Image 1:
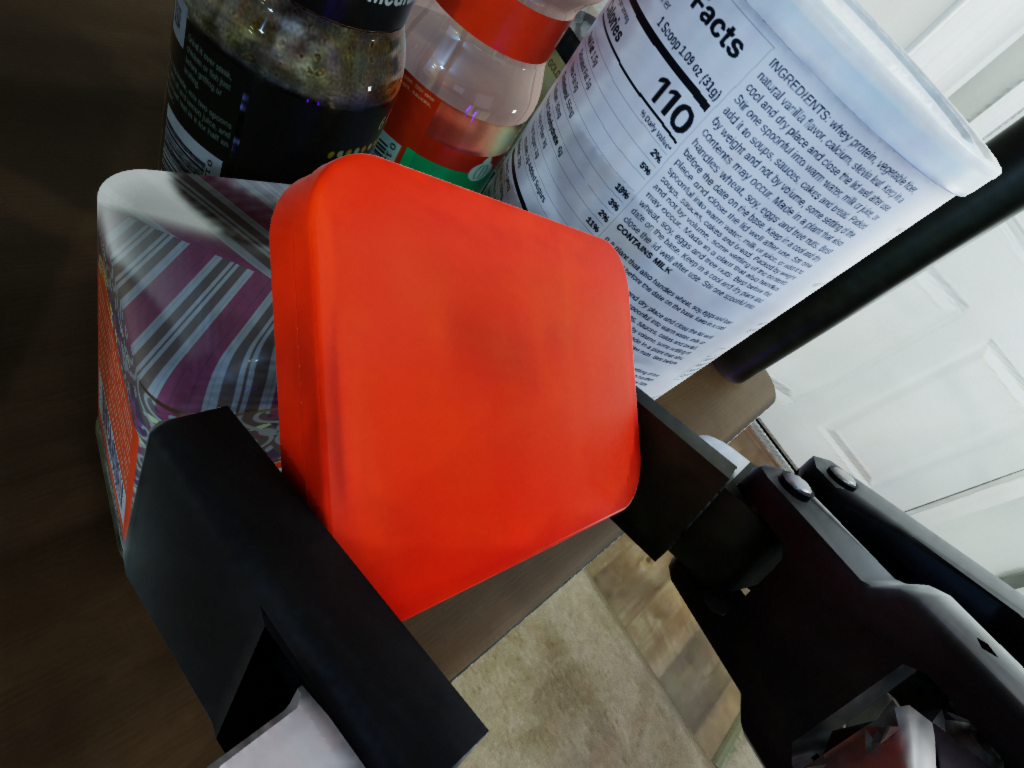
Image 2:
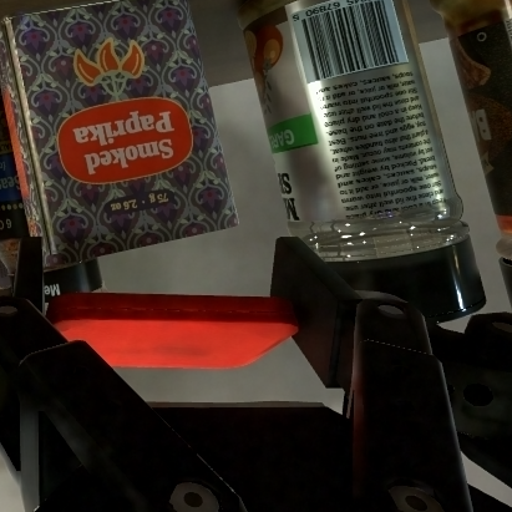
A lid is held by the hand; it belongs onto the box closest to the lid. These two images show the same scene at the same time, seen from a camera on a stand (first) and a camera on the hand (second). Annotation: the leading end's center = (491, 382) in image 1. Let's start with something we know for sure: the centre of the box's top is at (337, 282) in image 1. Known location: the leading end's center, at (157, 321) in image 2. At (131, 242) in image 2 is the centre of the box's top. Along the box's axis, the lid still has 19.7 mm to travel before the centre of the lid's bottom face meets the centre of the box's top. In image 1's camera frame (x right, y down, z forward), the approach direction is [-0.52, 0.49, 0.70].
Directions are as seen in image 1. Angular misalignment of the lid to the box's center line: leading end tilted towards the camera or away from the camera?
away
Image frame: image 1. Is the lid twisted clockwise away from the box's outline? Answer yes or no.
Yes
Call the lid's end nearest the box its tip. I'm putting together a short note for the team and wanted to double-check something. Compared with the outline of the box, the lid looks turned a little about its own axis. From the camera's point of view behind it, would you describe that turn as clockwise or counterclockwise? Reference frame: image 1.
Clockwise
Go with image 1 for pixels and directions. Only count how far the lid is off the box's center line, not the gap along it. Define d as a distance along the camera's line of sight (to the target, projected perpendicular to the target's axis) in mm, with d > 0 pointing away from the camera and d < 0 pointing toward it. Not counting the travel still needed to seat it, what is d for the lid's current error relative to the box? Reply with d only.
-18
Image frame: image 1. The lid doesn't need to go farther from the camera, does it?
Yes, it does.
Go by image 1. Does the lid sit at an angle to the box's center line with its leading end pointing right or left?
left
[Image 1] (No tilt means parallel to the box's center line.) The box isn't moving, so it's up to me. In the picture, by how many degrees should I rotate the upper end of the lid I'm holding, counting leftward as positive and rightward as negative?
30°
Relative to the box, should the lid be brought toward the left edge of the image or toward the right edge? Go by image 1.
It should be brought toward the left edge.
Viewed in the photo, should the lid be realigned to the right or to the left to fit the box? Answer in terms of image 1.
Left
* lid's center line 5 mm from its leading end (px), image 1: (521, 380)
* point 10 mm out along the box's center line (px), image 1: (356, 243)
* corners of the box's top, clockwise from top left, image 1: (83, 167), (440, 197), (526, 368), (155, 434)
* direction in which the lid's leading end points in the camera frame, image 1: [-0.80, 0.05, 0.60]
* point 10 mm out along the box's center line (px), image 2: (137, 271)
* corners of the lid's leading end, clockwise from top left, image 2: (51, 289), (303, 297), (239, 346), (38, 341)
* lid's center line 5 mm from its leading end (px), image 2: (159, 340)
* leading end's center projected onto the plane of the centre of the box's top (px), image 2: (142, 251)
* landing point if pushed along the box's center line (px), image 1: (431, 443)
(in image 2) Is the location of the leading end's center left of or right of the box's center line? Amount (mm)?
right, 3 mm
